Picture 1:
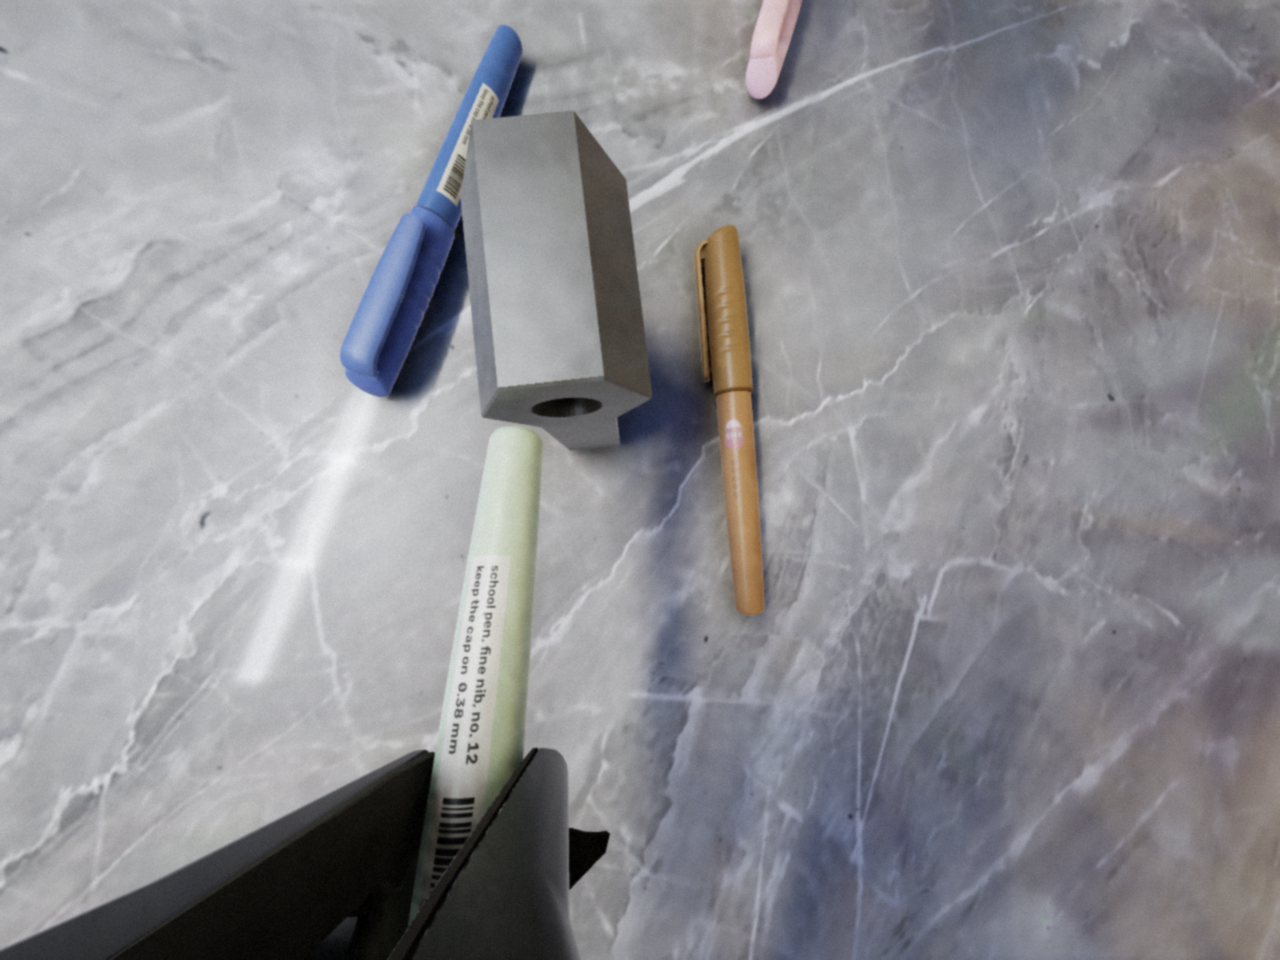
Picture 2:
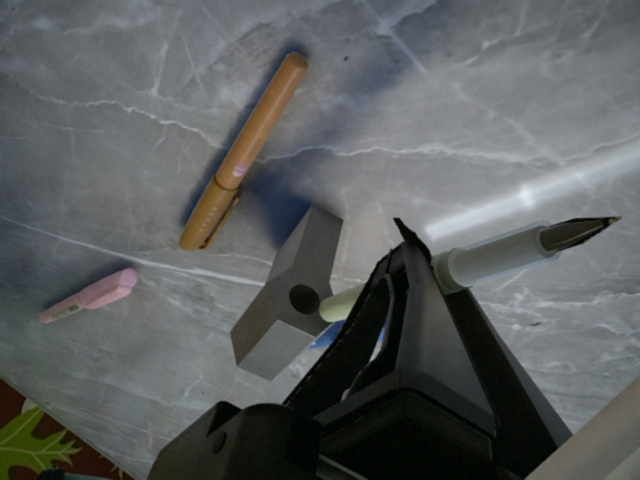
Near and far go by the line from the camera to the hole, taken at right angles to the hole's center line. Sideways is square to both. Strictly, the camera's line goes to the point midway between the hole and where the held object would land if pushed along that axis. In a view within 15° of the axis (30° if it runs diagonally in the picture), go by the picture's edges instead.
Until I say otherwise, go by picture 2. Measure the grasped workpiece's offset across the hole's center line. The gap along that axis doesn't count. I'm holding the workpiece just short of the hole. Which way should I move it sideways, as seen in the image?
Left.

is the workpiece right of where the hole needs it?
yes

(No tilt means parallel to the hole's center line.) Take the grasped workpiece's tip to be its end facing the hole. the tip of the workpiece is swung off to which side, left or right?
left

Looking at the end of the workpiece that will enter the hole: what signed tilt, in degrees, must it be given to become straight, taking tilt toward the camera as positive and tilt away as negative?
15°
